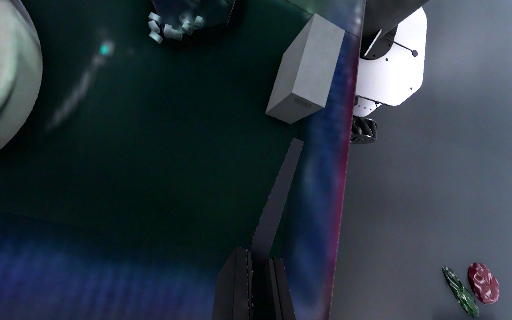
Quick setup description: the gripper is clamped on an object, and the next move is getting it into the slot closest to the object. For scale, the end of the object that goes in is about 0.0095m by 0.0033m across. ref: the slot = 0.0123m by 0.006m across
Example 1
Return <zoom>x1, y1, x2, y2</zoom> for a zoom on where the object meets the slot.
<zoom>240, 80, 370, 210</zoom>
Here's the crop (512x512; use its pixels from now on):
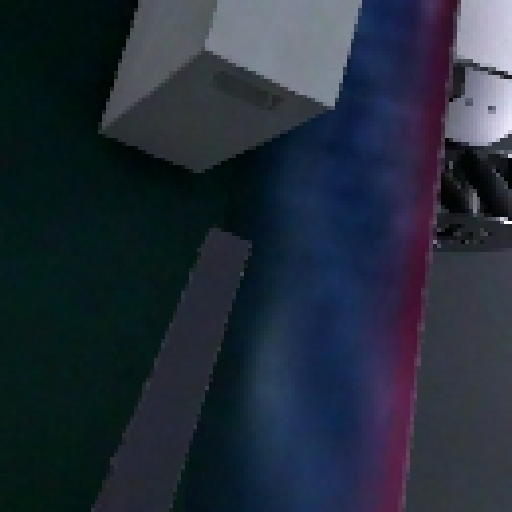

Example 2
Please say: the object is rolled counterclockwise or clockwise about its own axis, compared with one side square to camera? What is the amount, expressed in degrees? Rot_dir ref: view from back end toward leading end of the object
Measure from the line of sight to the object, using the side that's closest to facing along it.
Hard to tell from this view: somewhere between 37° clockwise and 6° clockwise. A closer look or another angle would help.

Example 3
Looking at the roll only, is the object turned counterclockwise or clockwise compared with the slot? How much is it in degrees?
Hard to tell from this view: probably between 5° counterclockwise and 36° counterclockwise. A closer look or another angle would help.

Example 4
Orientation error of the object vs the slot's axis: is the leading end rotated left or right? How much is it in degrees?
4° right

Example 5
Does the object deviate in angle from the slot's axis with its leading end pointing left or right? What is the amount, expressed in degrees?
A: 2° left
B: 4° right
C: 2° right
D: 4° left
B

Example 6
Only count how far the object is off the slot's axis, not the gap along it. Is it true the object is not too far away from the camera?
No

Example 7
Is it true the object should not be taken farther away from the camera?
Yes

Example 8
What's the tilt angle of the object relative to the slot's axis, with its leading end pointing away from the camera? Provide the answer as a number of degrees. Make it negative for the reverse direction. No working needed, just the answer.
-1
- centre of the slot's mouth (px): x=244, y=91
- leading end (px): x=230, y=236
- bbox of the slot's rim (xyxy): [202, 69, 286, 111]
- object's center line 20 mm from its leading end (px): x=188, y=351
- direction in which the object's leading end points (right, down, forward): [0.36, -0.93, 0.11]
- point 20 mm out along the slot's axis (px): x=211, y=206

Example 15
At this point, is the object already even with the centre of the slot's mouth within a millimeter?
no
